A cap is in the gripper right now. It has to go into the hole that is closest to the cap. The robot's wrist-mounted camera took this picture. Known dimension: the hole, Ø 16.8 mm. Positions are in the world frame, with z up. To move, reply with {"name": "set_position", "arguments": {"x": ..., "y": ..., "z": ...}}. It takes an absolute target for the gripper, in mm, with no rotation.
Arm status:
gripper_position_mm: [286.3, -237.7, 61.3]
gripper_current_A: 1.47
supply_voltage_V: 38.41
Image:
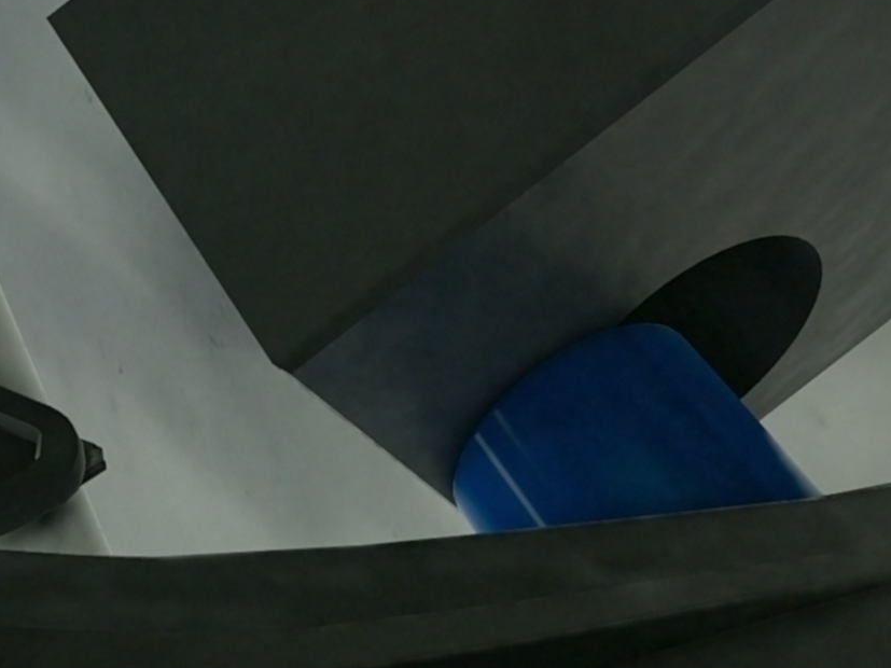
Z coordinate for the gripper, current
61.3
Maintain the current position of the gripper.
{"name": "set_position", "arguments": {"x": 286.3, "y": -237.7, "z": 61.3}}
